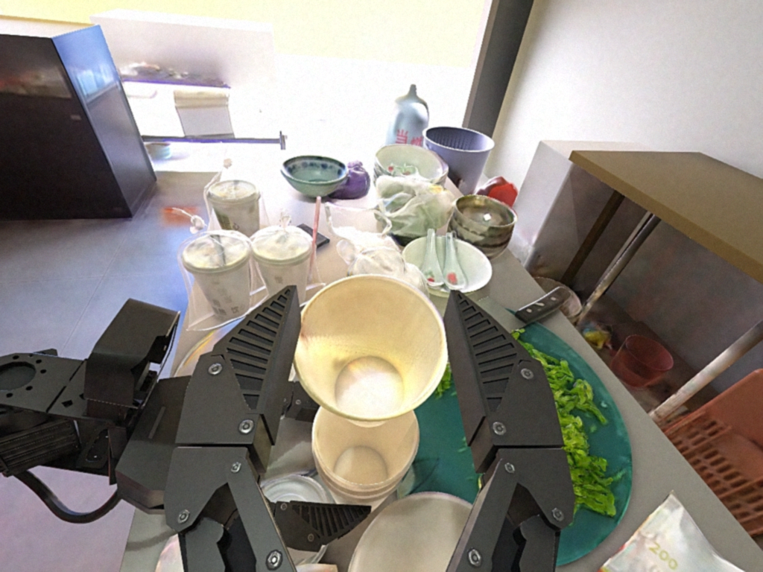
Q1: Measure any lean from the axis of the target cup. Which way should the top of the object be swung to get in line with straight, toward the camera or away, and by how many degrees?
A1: Away from the camera, 16.0°
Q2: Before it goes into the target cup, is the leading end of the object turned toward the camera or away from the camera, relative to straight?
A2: away
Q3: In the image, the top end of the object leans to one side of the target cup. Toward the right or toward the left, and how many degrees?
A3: Toward the left, 1.5°
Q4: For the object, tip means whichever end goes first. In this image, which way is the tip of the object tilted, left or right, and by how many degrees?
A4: Right, 1.5 degrees
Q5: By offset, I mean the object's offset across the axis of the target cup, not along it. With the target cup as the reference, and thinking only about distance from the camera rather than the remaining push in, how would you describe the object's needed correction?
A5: Closer to the camera
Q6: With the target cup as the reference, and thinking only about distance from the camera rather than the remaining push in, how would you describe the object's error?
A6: Further from the camera than the target
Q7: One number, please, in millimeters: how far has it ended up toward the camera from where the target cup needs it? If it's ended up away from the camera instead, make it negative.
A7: -21.2 mm
